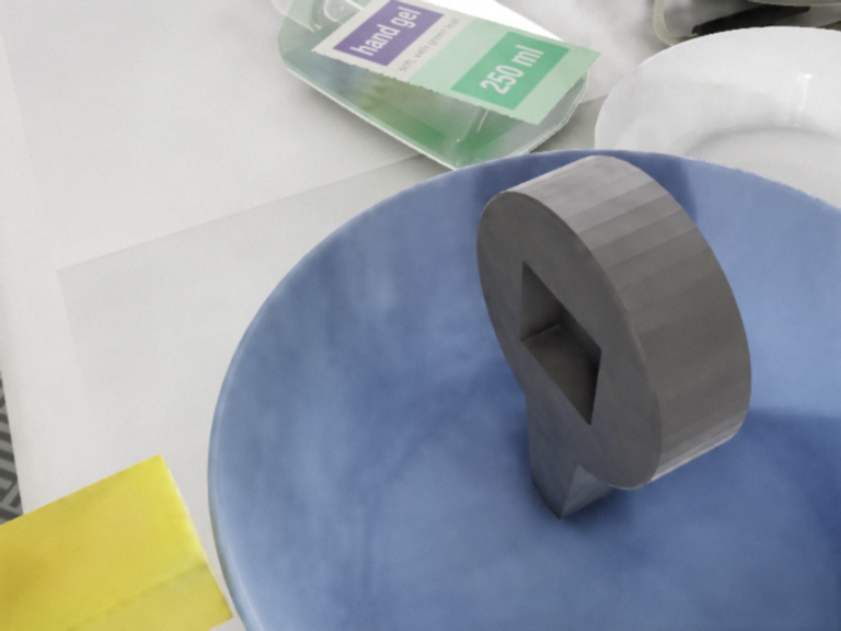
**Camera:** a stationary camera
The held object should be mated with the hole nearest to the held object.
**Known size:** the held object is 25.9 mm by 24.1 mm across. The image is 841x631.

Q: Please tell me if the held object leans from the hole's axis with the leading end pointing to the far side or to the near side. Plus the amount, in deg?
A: near side, 1°

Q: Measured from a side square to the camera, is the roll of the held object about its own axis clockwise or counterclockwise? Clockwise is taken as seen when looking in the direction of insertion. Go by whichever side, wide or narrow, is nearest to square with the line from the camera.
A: counterclockwise
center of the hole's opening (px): (556, 343)
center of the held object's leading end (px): (198, 535)
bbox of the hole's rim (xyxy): [519, 259, 601, 427]
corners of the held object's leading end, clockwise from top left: (160, 451), (190, 512), (235, 618), (206, 564)
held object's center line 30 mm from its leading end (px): (42, 610)
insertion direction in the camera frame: [0.88, -0.39, 0.28]
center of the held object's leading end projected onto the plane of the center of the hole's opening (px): (564, 359)
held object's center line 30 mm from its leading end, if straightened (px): (41, 611)
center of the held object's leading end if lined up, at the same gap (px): (190, 517)
